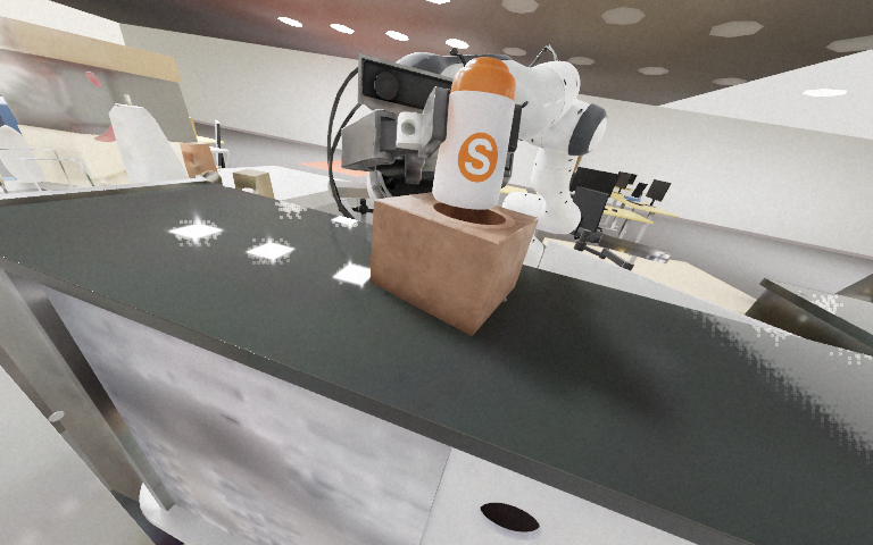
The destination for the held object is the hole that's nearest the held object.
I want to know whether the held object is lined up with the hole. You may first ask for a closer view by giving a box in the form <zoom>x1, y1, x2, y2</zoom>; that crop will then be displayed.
<zoom>350, 10, 630, 290</zoom>
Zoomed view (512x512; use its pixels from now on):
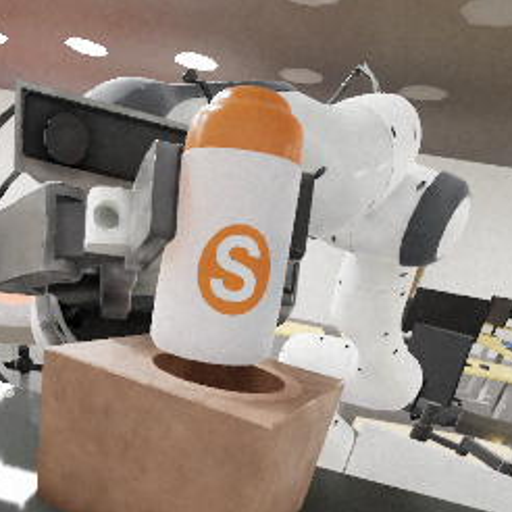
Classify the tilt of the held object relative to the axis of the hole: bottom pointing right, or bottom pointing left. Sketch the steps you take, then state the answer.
Bottom at (208, 353)
50 mm back along its center line: (244, 146)
If it were straight, that would be at (252, 145)
The difference has a component of 7.5 px left
At about 4.16 px/mm, that's 7.5 / 4.16 = 1.8 mm
Its top leans asin(1.8 / 50) = 2° that way, so its bottom points right
Answer: right
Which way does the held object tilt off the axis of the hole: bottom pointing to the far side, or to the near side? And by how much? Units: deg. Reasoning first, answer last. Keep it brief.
If it were straight, the held object would be seen about 78° from end-on
It's seen about 81° from end-on
Its top leans 81 - 78 = 3° to the far side, so its bottom points to the near side
Answer: 3° to the near side
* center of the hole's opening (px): (218, 370)
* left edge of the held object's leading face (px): (153, 345)
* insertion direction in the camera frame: [-0.16, 0.87, 0.46]
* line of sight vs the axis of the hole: 77°
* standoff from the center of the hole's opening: 3.3 mm
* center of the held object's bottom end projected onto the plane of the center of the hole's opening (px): (205, 365)
